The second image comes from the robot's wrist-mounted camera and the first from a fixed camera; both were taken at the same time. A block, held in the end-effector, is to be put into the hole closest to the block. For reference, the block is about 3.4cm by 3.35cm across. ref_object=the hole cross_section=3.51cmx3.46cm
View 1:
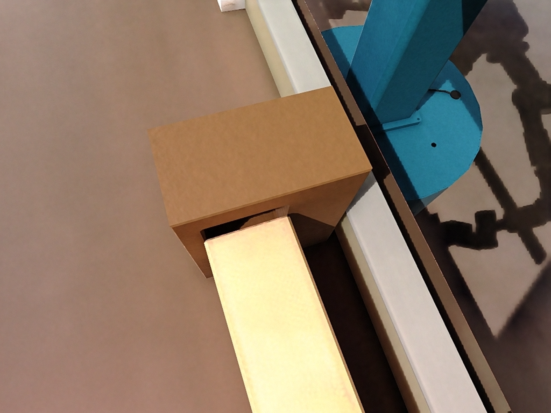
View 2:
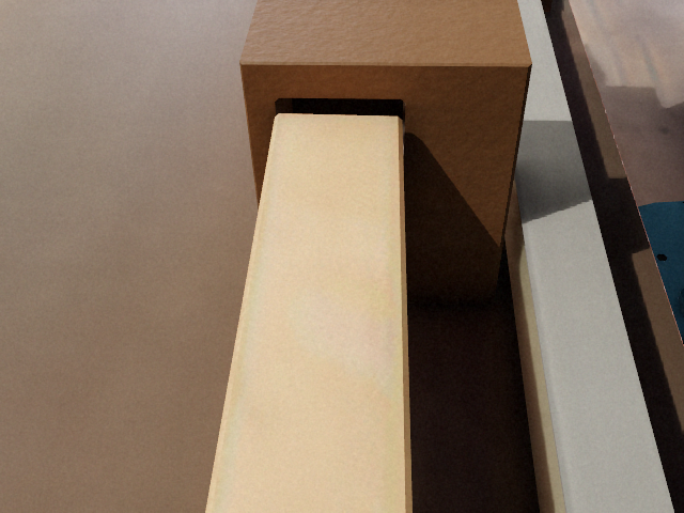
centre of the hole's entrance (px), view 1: (246, 232)
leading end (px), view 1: (247, 239)
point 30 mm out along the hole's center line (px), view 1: (269, 303)
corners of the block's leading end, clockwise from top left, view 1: (203, 240), (289, 213), (281, 239), (211, 261)
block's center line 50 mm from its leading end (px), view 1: (288, 363)
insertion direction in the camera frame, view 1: [-0.32, -0.88, 0.35]
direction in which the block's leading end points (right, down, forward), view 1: [-0.33, -0.88, 0.33]
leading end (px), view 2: (338, 164)
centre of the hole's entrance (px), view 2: (341, 153)
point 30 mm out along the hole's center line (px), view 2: (334, 224)
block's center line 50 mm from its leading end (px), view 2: (329, 297)
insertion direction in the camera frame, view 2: [0.05, -0.69, 0.72]
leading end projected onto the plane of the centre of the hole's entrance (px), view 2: (339, 159)
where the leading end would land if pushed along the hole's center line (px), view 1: (245, 234)
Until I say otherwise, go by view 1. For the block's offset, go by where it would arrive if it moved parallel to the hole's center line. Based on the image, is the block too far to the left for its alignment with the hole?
Yes
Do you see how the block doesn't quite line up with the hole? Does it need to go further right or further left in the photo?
It needs to go further right.
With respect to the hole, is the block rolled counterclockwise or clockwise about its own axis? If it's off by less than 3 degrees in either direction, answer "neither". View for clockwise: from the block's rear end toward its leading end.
neither
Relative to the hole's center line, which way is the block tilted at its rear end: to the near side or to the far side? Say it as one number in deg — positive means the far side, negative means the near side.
1
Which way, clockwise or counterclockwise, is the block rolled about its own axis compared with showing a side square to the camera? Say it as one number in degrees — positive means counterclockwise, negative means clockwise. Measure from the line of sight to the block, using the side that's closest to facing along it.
-5
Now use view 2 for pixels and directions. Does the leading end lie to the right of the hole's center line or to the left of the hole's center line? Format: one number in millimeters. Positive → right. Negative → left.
-0.5
